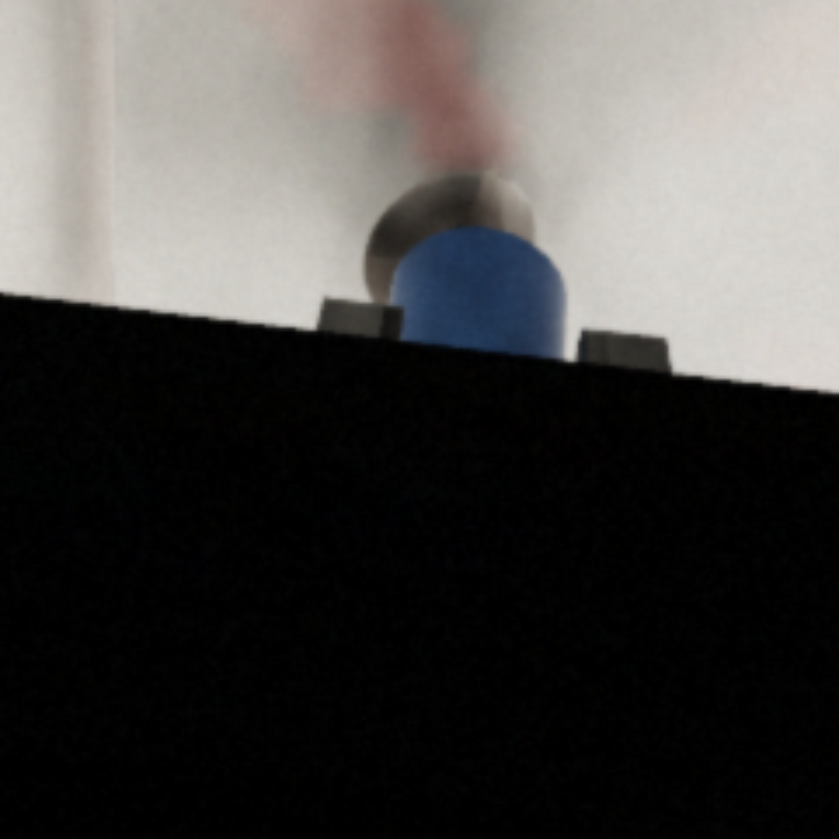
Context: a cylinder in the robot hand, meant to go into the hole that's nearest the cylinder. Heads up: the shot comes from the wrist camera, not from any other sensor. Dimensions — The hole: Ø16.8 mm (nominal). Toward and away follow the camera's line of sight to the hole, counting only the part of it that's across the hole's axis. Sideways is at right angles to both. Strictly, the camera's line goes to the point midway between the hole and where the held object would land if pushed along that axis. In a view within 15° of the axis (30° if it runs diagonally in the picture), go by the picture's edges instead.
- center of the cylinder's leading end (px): [479, 293]
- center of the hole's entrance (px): [451, 252]
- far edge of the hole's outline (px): [491, 310]
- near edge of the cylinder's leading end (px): [439, 229]
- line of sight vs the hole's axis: 37.5°
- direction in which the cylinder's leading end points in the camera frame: [0.11, -0.64, 0.76]
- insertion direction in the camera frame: [-0.31, -0.52, 0.80]
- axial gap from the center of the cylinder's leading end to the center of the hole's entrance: 7.0 mm
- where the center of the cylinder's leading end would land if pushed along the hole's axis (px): [452, 255]
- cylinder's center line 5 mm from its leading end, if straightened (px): [499, 322]
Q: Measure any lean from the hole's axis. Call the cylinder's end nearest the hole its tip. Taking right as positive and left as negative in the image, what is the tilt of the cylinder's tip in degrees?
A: 24.2°
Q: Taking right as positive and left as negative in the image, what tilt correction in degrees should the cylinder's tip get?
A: -24.2°
